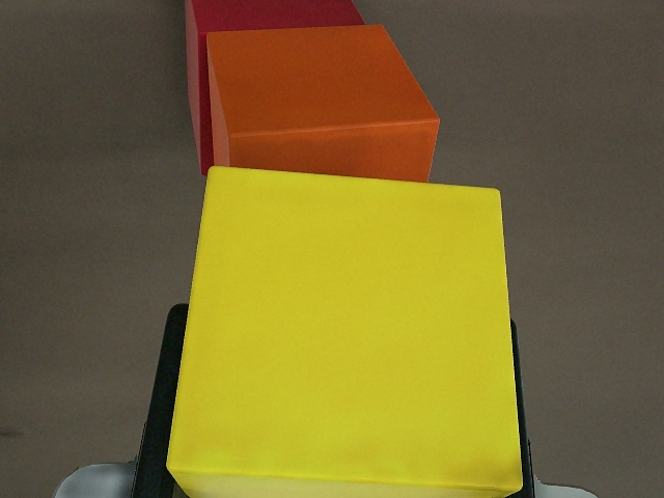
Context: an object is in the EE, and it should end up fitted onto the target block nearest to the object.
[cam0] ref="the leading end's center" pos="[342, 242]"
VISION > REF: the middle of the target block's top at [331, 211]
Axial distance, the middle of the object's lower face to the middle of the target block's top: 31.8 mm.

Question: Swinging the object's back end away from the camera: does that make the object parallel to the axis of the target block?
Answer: No
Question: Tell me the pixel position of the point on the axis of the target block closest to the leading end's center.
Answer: [364, 305]
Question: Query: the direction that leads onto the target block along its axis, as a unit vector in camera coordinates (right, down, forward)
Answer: [-0.22, -0.68, 0.70]
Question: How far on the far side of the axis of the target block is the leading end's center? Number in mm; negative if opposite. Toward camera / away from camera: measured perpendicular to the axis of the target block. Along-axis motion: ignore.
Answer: -20.5
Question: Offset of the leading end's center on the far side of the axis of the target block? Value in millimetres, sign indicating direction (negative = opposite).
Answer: -20.5
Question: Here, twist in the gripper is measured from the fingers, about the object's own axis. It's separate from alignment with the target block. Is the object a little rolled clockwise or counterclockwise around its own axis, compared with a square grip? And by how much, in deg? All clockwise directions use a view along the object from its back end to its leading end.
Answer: 6° clockwise
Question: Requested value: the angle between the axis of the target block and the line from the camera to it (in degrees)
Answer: 43
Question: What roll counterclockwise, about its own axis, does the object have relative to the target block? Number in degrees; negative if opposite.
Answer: 1
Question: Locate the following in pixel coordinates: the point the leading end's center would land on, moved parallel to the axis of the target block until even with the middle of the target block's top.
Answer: [309, 148]
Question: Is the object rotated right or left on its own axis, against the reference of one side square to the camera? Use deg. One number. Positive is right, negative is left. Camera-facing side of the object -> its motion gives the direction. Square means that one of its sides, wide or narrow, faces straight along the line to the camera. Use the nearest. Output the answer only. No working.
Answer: 5
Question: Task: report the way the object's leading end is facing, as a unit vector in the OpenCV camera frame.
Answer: [0.04, -0.89, 0.45]
